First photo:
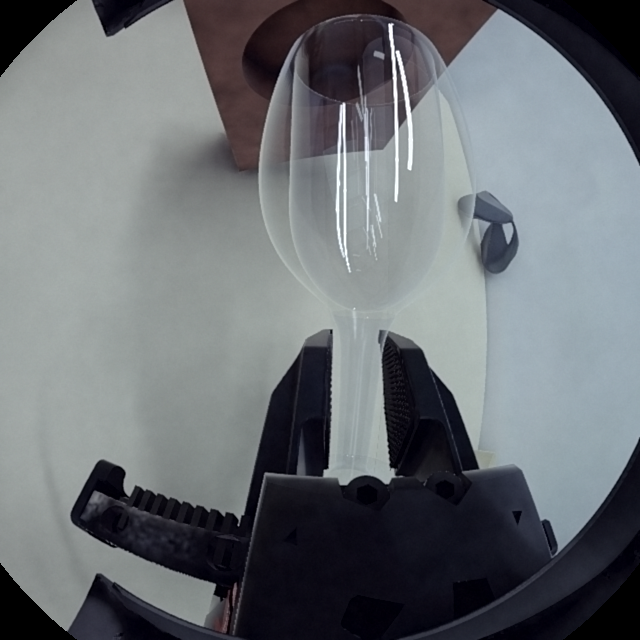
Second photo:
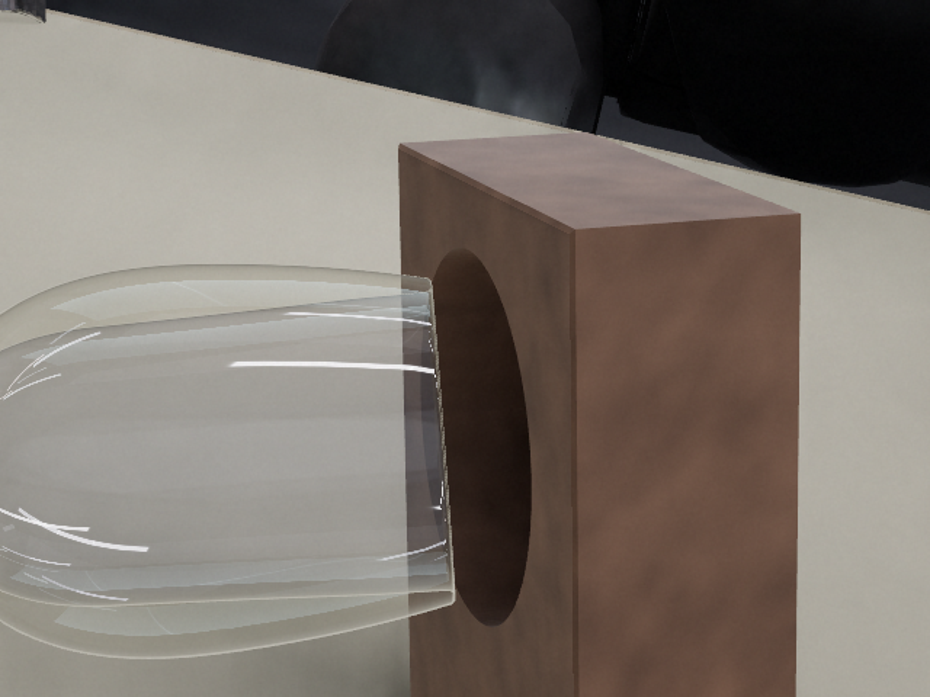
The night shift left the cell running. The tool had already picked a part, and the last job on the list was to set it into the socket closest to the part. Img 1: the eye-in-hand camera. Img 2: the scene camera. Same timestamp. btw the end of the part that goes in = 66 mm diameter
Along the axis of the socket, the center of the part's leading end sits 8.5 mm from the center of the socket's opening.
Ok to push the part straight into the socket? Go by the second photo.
No. Tilt the part's rear end 15° nearer to the camera, pivoting on its leading end. Shift the part 11.4 mm further from the camera. Then push it straight in.
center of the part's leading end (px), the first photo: [365, 67]
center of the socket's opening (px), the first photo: [330, 59]
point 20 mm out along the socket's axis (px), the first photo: [344, 92]
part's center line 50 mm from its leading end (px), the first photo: [367, 175]
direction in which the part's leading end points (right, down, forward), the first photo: [0.04, -0.99, -0.15]
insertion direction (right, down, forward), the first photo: [-0.23, -0.97, -0.12]
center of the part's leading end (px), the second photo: [444, 440]
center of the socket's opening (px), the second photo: [472, 437]
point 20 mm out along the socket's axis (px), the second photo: [366, 446]
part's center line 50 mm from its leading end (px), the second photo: [162, 462]
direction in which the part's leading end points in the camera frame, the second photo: [1.00, -0.08, 0.02]
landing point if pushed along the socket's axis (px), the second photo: [490, 436]
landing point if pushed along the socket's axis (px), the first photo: [358, 54]
